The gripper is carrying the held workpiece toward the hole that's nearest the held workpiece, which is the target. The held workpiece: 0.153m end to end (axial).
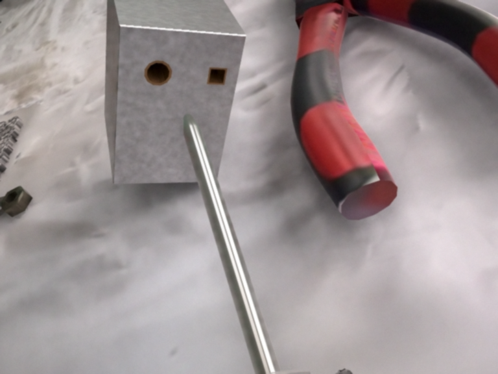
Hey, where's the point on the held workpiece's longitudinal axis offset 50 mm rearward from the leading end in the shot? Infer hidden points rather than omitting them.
(235,268)
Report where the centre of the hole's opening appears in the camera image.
(158,73)
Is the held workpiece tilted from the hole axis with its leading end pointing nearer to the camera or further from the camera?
Nearer
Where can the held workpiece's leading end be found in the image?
(187,117)
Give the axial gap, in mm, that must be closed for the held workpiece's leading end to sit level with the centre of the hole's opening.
29 mm
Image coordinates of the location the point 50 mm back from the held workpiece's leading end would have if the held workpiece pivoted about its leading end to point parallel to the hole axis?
(232,245)
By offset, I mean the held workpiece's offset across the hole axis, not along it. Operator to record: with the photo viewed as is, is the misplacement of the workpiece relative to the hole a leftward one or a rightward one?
Rightward
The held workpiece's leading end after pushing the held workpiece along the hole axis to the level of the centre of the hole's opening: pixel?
(171,69)
